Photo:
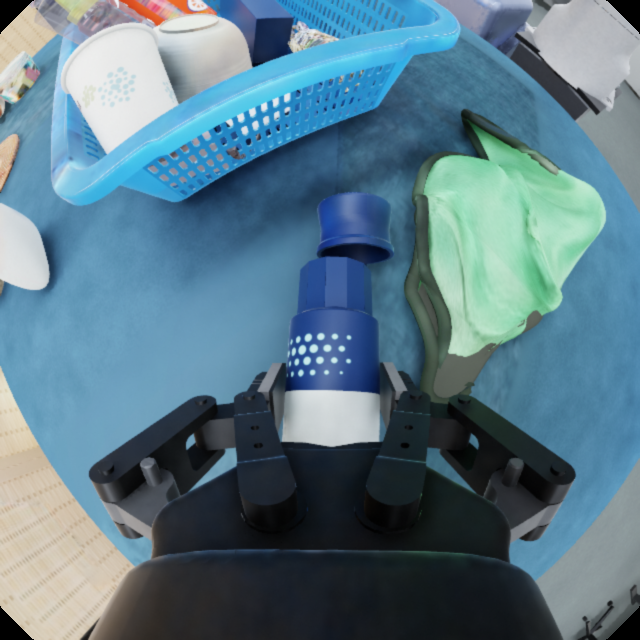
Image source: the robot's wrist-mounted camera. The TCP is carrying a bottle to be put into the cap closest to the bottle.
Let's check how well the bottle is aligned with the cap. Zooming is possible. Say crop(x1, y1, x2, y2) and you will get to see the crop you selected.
crop(150, 190, 450, 490)
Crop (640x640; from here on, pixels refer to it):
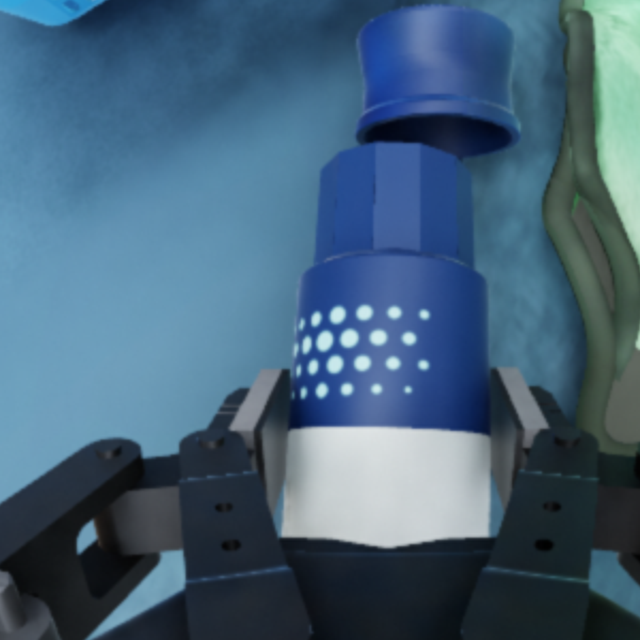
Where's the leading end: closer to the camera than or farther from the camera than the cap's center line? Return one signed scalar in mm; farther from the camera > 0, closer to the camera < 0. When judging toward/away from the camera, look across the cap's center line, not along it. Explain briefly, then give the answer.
Leading end at (395, 180), cap at (438, 139)
Gap along the axis ≈ 13.6 mm
Pushed straight in, it lands at (396, 133)
Its miss has a component of 6.3 px closer to the camera
Scale that way ≈ 1.0 px/mm
Offset = 6.3 / 1.0 = 6.3 mm
Final answer: -6.3
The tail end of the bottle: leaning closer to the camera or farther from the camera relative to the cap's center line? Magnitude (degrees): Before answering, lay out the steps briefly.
If it were straight, the bottle would be seen about 77° from end-on
It's seen about 62° from end-on
Its tail end leans 77 - 62 = 15° closer to the camera, so its leading end points farther from the camera
Final answer: 15° closer
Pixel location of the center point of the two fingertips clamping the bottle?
(389, 412)
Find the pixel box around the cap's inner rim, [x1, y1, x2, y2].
[363, 116, 513, 157]
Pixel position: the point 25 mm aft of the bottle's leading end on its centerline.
(393, 265)
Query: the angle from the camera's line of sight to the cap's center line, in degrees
74
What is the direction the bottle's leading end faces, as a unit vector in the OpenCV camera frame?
[0.04, -0.94, 0.33]
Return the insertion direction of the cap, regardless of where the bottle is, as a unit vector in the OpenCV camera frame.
[0.01, -1.00, 0.07]
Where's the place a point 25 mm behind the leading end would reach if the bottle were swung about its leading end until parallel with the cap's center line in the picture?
(395, 271)
